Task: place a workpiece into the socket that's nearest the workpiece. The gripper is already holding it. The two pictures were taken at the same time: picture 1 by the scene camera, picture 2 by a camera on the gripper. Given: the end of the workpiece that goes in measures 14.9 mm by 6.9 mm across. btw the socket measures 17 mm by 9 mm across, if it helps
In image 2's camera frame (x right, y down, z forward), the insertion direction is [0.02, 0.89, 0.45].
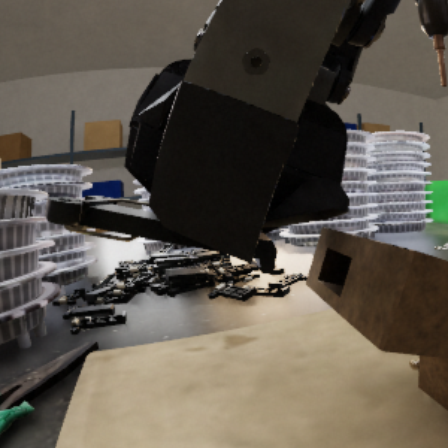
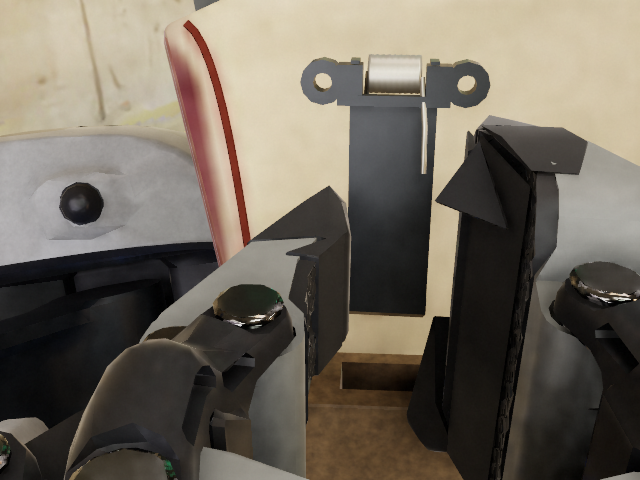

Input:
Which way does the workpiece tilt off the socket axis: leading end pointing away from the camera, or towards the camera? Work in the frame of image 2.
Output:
towards
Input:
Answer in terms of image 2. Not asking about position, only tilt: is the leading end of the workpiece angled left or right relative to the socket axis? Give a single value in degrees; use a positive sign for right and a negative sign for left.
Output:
-1
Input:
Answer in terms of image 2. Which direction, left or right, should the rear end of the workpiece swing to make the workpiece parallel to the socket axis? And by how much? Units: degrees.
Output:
left, 1 degree
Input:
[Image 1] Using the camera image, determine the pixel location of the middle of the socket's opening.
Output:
[333, 270]
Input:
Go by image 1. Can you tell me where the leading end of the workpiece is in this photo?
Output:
[271, 252]
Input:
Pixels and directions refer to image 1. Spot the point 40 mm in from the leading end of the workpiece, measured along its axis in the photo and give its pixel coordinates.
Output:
[101, 220]
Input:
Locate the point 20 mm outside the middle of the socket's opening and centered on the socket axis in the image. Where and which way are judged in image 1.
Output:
[253, 248]
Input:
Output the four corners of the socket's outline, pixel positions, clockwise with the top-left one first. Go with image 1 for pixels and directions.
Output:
[327, 247], [352, 258], [340, 297], [317, 280]
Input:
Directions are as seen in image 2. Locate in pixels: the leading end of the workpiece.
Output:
[385, 311]
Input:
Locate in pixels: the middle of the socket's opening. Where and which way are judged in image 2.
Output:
[382, 376]
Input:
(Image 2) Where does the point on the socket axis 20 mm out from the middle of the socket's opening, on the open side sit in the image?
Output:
[384, 291]
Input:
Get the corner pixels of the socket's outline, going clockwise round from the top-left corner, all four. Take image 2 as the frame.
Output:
[342, 361], [423, 364], [425, 392], [339, 388]
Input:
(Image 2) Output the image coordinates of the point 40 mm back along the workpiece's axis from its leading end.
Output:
[393, 105]
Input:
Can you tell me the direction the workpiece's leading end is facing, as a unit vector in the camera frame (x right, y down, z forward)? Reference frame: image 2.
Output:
[0.00, 0.93, 0.37]
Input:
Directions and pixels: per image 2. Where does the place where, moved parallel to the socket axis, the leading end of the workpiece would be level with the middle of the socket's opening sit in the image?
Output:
[383, 377]
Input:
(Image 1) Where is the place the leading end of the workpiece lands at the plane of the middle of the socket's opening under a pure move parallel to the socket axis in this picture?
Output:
[333, 269]
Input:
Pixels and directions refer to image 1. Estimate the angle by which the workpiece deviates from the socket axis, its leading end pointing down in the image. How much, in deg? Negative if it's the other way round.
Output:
-5
